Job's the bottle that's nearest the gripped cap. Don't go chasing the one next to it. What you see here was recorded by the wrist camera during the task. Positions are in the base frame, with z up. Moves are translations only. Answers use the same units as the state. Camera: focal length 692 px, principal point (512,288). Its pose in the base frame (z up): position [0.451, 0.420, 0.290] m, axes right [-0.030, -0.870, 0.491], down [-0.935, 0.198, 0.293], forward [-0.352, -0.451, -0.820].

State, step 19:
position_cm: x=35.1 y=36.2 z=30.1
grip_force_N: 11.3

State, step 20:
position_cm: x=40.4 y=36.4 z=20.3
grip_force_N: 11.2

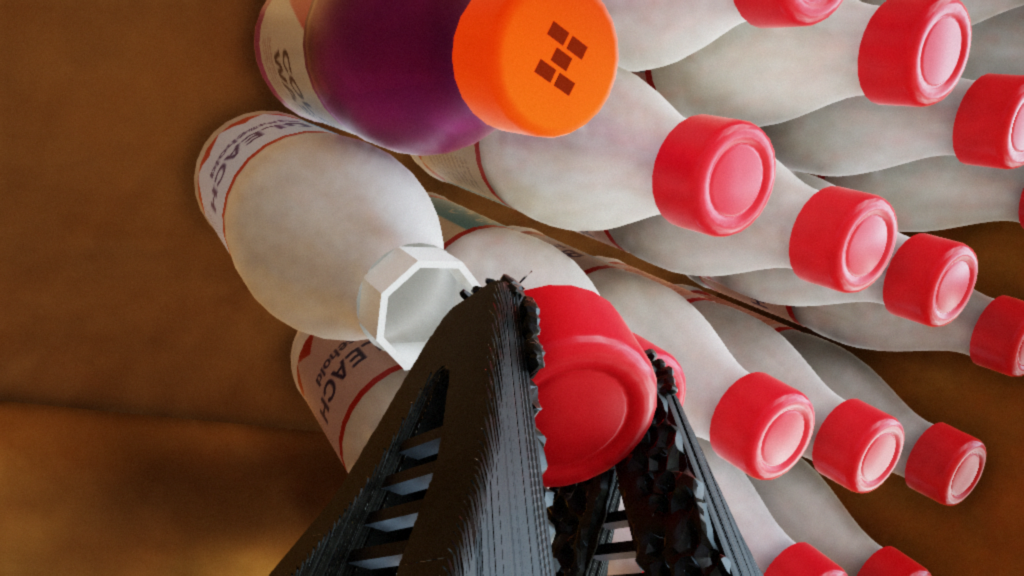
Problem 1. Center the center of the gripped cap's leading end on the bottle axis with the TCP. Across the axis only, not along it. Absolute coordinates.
x=40.3 y=37.0 z=20.3

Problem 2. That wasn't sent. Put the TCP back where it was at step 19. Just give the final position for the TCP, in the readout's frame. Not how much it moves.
x=35.1 y=36.2 z=30.1

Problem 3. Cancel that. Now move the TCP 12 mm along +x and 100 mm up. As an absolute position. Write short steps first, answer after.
Now at x=40.4 y=36.4 z=20.3
Move by x=1.2 y=0.0 z=10.0
x: 40.4 + 1.2 = 41.6
y: 36.4 + 0.0 = 36.4
z: 20.3 + 10.0 = 30.3
=> x=41.6 y=36.4 z=30.3
